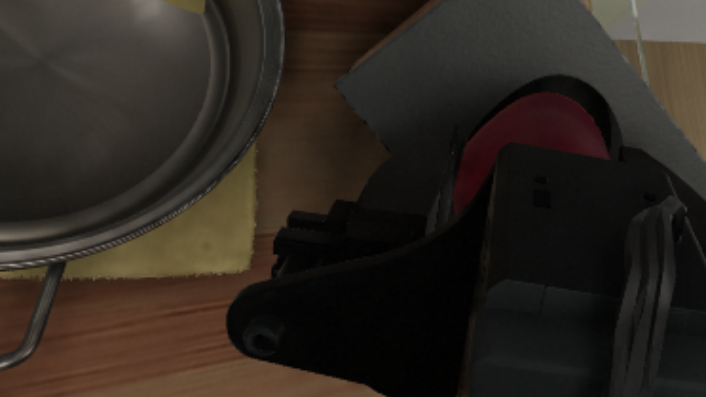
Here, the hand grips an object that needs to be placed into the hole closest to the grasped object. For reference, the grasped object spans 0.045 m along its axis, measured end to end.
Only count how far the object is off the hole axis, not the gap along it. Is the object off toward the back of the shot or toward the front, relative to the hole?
Toward the back
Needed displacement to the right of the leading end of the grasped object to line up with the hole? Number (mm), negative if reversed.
4
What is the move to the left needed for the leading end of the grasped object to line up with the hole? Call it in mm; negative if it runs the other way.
-4
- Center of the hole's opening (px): (548, 158)
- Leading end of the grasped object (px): (536, 172)
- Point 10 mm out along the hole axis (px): (550, 170)
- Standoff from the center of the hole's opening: 2 mm
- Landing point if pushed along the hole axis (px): (536, 169)
